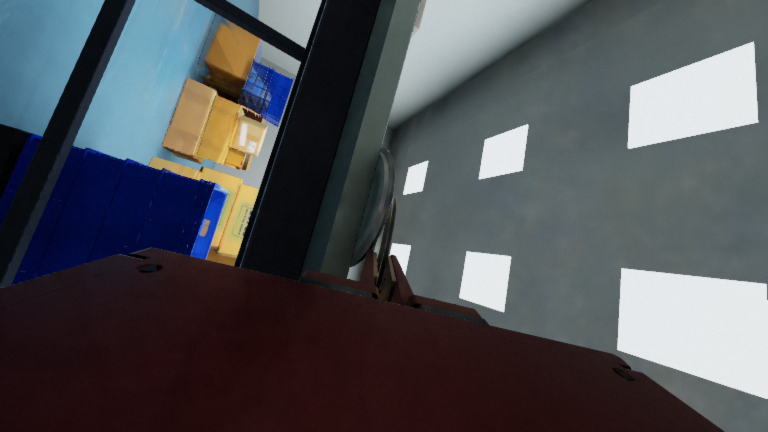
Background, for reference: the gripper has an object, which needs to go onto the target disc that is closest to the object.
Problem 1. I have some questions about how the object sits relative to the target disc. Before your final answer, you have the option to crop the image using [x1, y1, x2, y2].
[270, 82, 620, 432]
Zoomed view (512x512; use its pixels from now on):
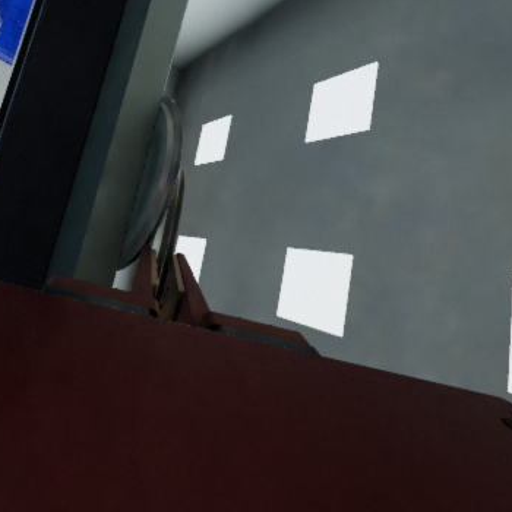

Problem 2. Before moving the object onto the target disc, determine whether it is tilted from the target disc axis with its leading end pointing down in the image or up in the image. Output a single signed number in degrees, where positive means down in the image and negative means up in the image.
1.8

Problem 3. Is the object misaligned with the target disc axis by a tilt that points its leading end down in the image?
yes

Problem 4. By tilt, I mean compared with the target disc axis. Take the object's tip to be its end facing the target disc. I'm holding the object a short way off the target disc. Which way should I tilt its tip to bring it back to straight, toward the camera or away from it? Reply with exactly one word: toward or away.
toward

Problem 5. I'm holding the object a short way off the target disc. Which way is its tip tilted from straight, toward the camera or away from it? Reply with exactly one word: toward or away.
away

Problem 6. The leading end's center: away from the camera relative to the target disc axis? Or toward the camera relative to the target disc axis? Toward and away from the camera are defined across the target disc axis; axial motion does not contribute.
toward

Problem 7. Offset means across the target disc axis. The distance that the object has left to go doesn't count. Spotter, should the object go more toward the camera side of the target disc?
No

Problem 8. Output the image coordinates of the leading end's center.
(151, 249)

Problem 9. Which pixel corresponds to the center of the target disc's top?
(132, 181)

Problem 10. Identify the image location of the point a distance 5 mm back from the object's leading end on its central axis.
(159, 251)

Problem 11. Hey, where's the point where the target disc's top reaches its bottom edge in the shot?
(106, 269)

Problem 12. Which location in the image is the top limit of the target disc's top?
(157, 97)

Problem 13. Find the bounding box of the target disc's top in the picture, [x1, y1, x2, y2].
[95, 96, 184, 270]

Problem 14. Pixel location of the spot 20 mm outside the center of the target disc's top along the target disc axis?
(164, 192)

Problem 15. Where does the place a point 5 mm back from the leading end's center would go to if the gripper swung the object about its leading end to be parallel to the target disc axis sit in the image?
(158, 251)

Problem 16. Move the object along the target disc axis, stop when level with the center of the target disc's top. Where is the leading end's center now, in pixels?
(117, 241)
